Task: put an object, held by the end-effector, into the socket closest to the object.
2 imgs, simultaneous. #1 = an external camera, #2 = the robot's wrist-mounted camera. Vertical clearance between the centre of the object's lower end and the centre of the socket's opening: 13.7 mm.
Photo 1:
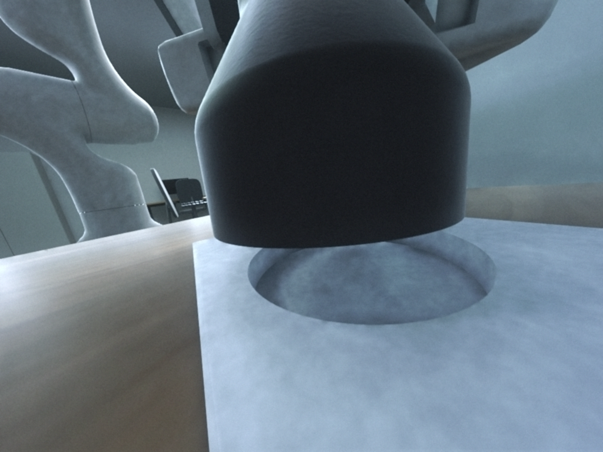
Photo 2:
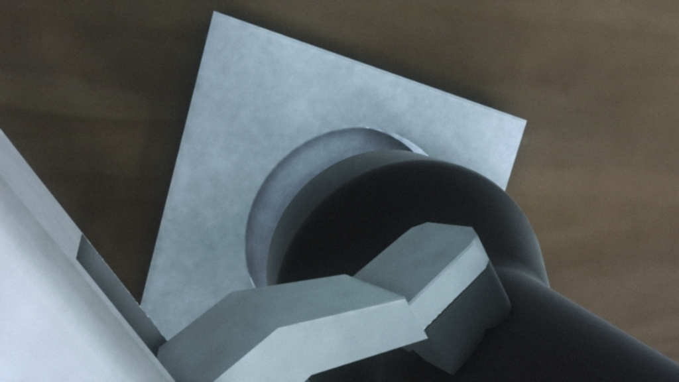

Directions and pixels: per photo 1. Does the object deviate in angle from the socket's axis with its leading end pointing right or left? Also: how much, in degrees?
1 degree left
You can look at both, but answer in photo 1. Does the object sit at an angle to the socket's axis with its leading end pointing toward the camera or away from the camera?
Toward
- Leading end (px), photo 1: (327, 216)
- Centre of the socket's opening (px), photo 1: (351, 247)
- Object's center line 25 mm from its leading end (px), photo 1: (321, 147)
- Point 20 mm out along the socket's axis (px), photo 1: (347, 197)
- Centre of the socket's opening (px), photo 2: (357, 239)
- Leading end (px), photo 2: (384, 266)
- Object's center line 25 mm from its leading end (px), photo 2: (412, 296)
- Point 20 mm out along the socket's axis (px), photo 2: (377, 255)
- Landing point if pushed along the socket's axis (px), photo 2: (370, 255)
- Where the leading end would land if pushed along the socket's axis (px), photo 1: (330, 249)
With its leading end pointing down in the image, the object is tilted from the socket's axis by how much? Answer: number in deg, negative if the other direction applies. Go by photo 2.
-1
